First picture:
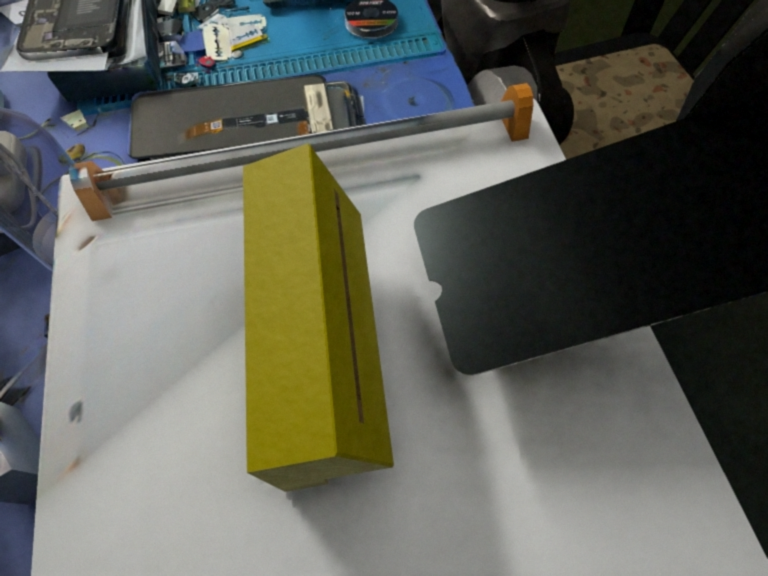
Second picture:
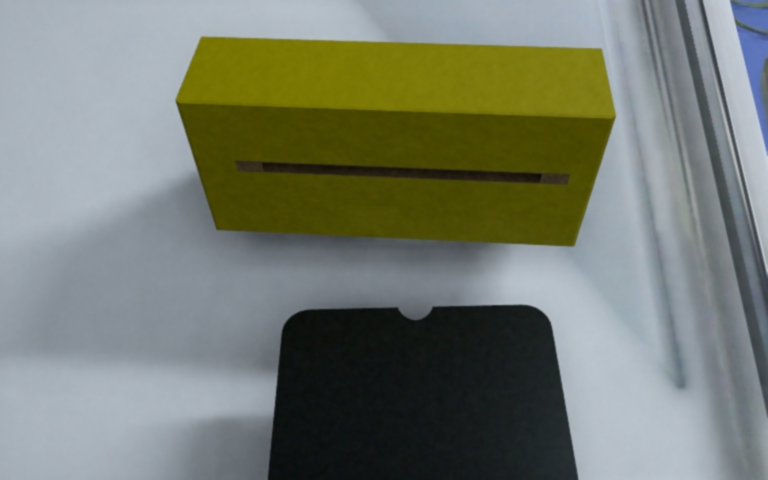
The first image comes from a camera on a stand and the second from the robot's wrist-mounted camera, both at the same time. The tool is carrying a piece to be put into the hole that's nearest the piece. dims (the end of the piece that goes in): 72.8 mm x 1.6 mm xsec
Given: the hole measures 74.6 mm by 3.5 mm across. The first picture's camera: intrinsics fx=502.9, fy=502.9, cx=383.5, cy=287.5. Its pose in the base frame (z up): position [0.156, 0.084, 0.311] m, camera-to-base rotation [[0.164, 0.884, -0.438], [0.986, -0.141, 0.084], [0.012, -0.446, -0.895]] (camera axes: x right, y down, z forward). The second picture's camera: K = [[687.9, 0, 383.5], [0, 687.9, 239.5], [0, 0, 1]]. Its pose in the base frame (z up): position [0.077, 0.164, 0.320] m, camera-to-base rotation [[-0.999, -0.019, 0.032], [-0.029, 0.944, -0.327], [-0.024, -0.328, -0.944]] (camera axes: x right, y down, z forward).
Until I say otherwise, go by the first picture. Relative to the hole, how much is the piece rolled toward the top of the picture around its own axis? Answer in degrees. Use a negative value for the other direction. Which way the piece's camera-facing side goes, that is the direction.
-1

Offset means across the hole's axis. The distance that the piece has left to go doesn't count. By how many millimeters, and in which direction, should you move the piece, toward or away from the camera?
27.5 mm toward the camera

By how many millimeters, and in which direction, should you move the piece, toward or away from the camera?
27.5 mm toward the camera

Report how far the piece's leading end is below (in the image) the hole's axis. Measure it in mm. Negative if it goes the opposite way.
6.8

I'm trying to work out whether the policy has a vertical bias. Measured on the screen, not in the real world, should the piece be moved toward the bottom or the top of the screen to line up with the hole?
Top

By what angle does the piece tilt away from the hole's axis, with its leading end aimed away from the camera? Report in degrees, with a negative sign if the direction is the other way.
-4

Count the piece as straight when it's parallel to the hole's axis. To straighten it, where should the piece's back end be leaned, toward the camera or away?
It should be leaned toward the camera.
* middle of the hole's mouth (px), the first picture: [347, 294]
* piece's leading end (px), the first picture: [431, 291]
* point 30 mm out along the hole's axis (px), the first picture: [429, 272]
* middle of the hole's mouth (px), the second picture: [400, 172]
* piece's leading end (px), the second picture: [415, 308]
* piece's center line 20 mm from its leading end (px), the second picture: [417, 374]
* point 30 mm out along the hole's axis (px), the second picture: [393, 261]
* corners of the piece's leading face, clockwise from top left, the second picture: [294, 309], [537, 303], [536, 306], [295, 312]
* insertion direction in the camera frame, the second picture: [0.07, -0.77, 0.63]
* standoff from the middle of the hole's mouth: 24.8 mm
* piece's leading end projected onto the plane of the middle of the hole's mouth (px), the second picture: [418, 238]
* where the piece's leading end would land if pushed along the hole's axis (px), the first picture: [372, 306]
